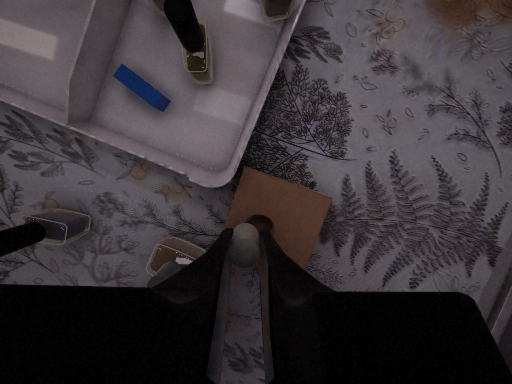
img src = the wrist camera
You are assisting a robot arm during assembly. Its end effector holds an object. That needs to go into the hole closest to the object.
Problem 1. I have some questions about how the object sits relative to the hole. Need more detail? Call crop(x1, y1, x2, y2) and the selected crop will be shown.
crop(190, 170, 290, 270)
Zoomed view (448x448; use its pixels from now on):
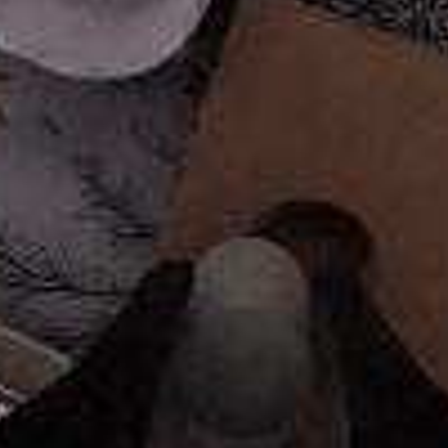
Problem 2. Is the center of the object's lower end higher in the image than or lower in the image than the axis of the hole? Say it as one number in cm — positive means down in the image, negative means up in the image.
-0.22
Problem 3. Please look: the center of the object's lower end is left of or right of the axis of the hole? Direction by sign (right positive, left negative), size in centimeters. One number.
-0.83
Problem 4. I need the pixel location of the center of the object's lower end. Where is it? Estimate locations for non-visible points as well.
(247, 294)
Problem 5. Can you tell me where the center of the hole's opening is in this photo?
(307, 269)
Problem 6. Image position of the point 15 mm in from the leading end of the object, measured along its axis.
(245, 331)
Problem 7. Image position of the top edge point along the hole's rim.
(307, 199)
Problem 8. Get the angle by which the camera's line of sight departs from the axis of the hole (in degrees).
15
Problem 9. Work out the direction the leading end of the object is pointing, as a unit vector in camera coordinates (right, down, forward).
[-0.02, -0.12, 0.99]
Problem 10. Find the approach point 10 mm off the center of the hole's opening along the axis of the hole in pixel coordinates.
(310, 289)
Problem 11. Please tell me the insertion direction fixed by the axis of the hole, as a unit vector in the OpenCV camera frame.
[-0.03, -0.12, 0.99]
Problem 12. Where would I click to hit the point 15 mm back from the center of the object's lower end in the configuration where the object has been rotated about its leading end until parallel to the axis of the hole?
(246, 331)
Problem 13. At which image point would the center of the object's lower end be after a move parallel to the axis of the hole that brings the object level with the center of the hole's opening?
(248, 255)
